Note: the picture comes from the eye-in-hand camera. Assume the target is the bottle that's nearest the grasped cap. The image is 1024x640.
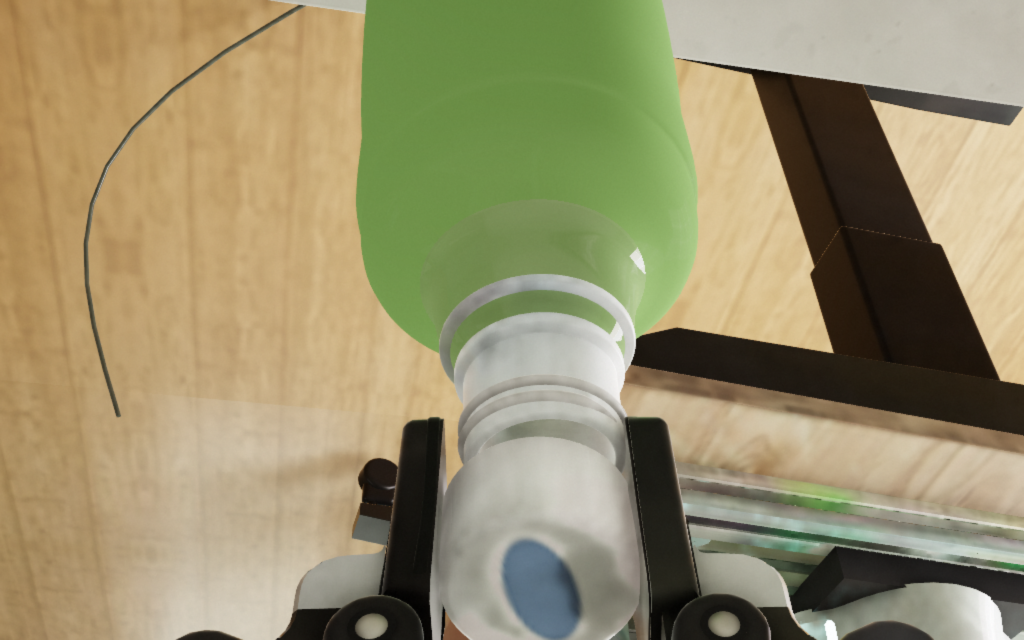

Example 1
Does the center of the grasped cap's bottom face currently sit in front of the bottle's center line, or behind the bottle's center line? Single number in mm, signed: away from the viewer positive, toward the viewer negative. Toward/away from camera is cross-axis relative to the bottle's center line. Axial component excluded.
4.4

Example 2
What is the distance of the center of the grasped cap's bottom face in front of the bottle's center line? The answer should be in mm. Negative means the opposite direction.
-4.4

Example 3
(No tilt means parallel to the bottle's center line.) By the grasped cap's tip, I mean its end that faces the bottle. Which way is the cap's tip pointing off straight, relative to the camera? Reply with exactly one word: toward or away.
away

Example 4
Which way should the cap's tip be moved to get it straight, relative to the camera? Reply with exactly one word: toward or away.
toward

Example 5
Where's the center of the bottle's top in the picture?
(545, 465)

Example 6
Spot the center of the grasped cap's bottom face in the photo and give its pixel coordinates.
(537, 513)

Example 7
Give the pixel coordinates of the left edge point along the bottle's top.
(463, 469)

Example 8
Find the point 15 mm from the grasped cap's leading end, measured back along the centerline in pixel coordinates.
(540, 581)

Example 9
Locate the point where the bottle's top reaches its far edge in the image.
(548, 512)

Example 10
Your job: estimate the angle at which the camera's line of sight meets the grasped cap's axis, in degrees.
40 degrees

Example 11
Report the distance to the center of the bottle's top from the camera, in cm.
17.6 cm

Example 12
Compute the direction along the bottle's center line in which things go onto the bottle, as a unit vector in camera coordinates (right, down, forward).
[-0.03, -0.71, 0.70]

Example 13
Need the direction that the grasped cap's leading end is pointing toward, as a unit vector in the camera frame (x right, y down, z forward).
[-0.01, -0.50, 0.87]

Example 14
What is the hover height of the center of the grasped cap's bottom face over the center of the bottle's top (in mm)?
6.0 mm

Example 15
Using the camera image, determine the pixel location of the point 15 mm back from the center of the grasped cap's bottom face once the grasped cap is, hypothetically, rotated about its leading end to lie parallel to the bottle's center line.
(542, 599)

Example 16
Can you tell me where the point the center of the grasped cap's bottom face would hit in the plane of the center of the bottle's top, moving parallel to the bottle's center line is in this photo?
(536, 482)
